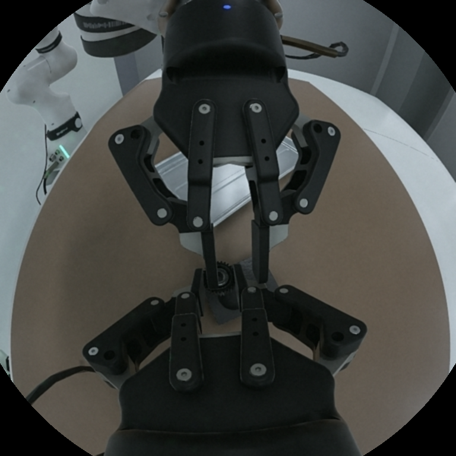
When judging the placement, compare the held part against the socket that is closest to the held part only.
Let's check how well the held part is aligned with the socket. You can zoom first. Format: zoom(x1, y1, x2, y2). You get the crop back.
zoom(150, 240, 250, 340)
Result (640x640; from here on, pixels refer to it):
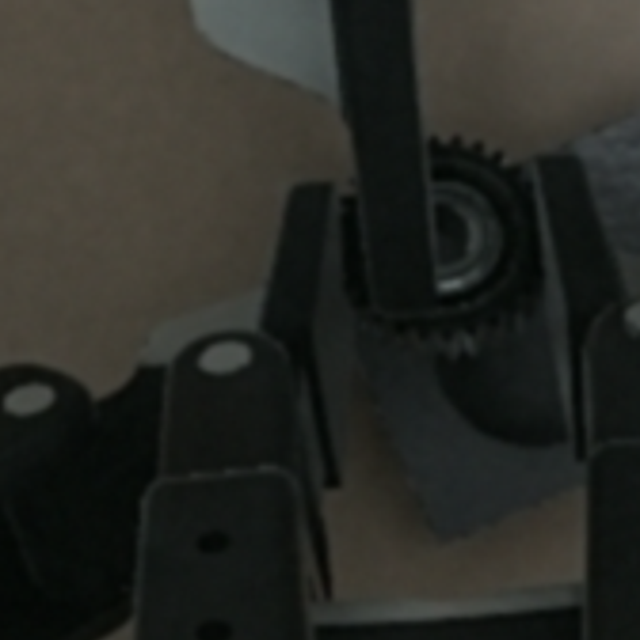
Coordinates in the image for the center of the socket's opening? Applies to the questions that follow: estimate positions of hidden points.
(535, 345)
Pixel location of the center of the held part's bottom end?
(445, 262)
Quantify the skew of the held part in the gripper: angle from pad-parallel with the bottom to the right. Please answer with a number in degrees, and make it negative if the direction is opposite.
0
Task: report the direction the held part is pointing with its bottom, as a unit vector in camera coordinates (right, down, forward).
[0.02, 0.56, 0.83]
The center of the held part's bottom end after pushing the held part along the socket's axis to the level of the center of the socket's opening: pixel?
(448, 282)
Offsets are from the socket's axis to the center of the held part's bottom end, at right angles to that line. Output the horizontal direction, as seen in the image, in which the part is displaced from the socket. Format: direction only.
left
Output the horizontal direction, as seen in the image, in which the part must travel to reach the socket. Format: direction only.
right
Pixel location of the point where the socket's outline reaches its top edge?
(534, 246)
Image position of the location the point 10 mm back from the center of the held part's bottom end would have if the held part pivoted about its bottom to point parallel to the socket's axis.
(443, 245)
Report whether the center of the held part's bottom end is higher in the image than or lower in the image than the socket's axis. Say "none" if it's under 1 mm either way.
Higher
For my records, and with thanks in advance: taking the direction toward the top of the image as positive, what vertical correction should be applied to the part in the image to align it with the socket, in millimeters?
-9.4 mm
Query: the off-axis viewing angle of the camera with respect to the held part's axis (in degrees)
18°
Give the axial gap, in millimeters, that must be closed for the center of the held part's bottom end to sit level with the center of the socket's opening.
Unclear from nearly end-on: probably 8 to 27 mm. A look from the side would help.
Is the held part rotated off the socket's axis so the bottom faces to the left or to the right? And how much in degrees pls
Right, 2°
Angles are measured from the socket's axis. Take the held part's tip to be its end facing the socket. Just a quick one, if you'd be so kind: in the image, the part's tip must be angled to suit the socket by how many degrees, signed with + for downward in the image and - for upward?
-5°
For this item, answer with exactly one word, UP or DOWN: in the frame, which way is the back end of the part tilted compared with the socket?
UP
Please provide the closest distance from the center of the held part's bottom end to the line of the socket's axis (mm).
15.9 mm
